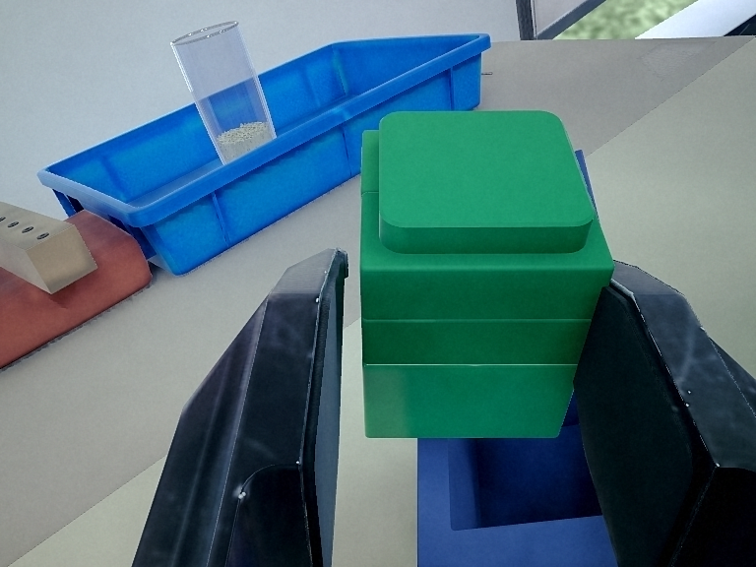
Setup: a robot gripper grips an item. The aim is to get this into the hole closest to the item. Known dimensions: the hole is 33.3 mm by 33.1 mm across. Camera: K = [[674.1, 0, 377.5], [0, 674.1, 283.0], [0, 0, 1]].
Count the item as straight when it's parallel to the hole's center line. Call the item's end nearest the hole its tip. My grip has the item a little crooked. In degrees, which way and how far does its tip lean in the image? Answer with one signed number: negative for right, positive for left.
22°
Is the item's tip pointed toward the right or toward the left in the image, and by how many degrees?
Toward the left, 22°
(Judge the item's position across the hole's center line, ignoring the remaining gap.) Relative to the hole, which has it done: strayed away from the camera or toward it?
away
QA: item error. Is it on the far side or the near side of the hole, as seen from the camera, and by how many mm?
Far side, 2.1 mm
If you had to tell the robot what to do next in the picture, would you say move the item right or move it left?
I'd say move it right.
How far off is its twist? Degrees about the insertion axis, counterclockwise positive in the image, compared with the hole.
+3
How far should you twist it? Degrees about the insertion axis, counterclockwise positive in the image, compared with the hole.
-3
